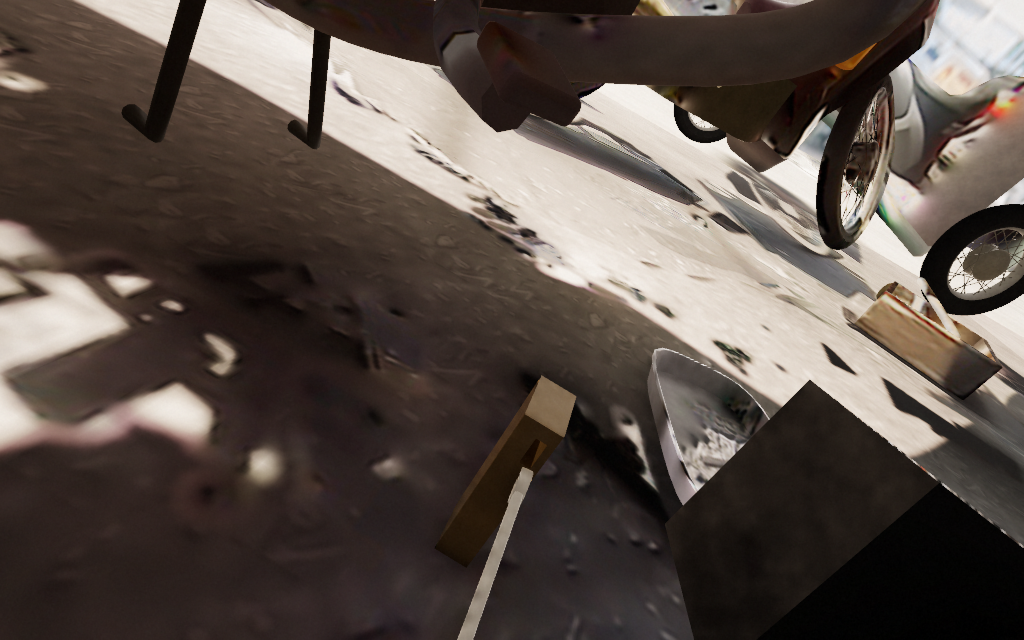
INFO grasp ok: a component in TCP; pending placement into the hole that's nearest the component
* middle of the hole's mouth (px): (533, 453)
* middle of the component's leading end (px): (524, 475)
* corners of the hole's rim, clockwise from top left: (535, 438), (547, 445), (530, 468), (519, 462)
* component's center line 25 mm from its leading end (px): (509, 518)
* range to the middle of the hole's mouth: 23.5 cm
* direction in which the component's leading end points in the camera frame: [0.26, -0.39, 0.88]
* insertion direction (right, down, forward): [0.26, -0.40, 0.88]
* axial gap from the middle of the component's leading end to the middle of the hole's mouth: 7.2 mm
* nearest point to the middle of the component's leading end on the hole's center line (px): (529, 464)
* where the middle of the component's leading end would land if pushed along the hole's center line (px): (528, 464)
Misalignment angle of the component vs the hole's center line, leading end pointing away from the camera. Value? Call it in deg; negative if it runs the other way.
0
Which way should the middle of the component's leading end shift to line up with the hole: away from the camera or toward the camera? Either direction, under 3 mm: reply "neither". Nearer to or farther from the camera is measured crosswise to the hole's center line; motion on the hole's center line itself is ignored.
toward
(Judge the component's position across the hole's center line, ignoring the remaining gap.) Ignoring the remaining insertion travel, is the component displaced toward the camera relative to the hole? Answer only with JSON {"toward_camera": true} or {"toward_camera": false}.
{"toward_camera": false}
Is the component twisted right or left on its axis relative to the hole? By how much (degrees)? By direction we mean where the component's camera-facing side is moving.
8° left
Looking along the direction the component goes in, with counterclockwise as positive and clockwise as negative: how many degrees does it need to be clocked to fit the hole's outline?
-8°
